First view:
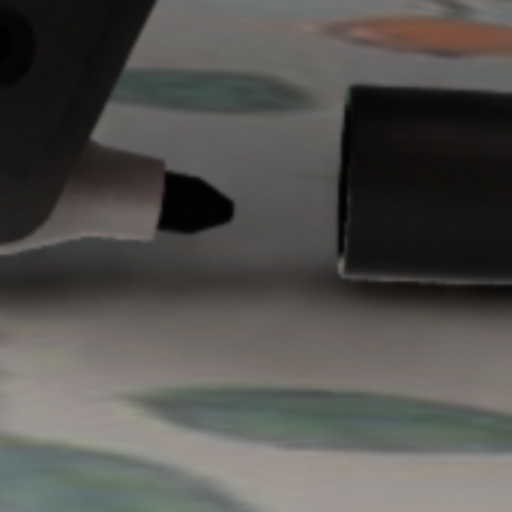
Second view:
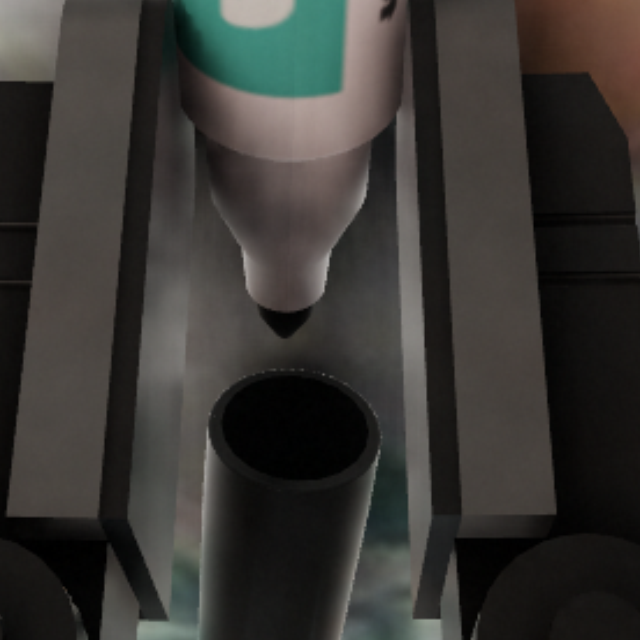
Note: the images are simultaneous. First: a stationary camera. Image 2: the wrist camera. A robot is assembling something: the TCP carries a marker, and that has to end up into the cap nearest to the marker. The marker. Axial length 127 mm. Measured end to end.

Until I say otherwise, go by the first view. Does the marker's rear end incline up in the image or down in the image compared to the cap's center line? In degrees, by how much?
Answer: 6.5° up
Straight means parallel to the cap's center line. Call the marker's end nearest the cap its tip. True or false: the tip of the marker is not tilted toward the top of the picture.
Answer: True
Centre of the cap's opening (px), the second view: (295, 426)
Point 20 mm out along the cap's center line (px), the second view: (317, 246)
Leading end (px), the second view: (284, 331)
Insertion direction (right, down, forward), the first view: [1.00, 0.04, 0.02]
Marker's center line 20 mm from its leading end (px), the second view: (288, 154)
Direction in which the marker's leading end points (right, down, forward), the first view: [0.98, 0.16, 0.11]
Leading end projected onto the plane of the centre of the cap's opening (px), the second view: (276, 404)
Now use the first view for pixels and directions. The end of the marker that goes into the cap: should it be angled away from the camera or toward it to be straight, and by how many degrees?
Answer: Toward the camera, 5.1°
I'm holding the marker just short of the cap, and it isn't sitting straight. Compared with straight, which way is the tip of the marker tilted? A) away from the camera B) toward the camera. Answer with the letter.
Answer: A
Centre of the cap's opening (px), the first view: (344, 181)
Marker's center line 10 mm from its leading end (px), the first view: (106, 192)
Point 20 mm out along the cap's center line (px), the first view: (89, 170)
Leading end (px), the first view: (232, 212)
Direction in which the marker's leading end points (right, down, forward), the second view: [-0.01, 0.65, 0.76]
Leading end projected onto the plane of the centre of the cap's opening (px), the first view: (343, 216)
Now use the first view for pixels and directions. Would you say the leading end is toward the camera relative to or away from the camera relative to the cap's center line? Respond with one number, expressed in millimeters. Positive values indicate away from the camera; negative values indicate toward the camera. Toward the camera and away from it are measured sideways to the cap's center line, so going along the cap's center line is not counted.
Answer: -1
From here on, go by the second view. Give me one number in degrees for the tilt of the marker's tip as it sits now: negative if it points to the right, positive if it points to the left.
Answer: -3.3°
